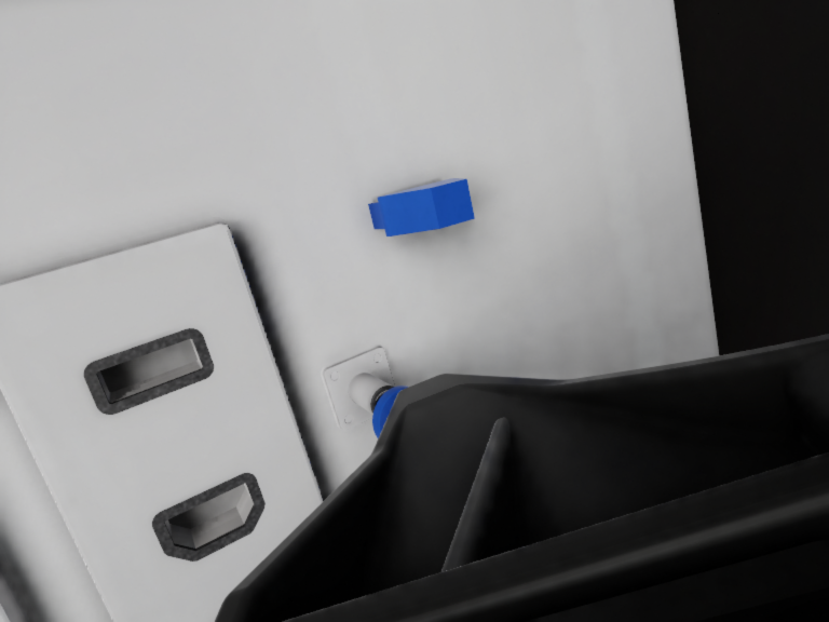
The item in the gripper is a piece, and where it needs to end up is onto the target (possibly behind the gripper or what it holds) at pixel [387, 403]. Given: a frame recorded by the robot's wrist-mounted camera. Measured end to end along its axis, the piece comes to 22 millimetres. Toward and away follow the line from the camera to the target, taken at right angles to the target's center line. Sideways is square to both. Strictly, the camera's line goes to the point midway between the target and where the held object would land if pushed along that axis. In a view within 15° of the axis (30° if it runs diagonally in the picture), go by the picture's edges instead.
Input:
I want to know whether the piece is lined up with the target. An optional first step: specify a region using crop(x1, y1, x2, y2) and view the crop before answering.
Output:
crop(340, 360, 450, 470)
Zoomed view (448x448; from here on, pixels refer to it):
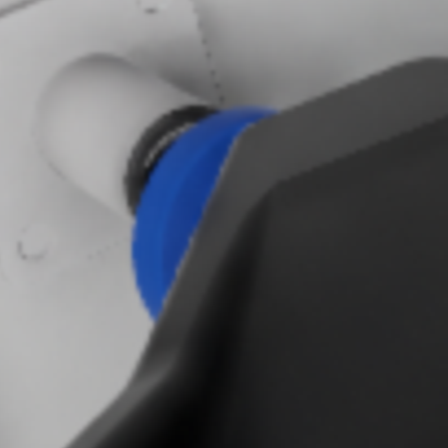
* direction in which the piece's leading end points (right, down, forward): [-0.55, -0.04, 0.83]
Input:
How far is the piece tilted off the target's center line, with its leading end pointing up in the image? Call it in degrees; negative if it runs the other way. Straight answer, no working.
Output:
-6.7
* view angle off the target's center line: 29.5°
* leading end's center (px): (238,231)
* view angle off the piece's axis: 34.2°
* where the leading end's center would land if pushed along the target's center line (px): (207,211)
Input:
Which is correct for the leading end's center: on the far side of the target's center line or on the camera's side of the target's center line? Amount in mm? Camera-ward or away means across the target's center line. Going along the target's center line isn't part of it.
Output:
2 mm to the far side
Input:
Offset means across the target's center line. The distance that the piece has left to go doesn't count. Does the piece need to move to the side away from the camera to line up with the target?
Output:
No
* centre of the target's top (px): (194,178)
